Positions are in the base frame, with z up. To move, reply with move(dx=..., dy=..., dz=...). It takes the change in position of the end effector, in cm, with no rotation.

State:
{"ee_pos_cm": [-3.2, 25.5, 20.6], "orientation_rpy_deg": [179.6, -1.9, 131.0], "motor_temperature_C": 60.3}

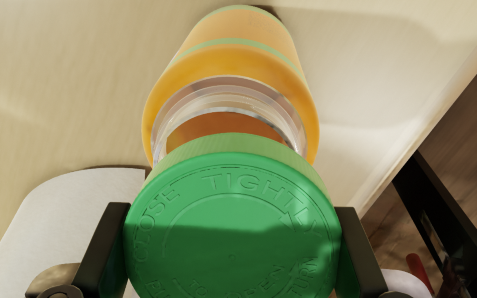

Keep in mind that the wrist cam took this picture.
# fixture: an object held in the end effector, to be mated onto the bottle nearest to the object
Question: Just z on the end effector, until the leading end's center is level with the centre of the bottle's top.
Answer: move(dx=0.0, dy=0.0, dz=-3.0)

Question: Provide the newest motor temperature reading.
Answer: 60.3 C

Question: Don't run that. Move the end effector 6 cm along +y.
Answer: move(dx=0.0, dy=6.0, dz=0.0)
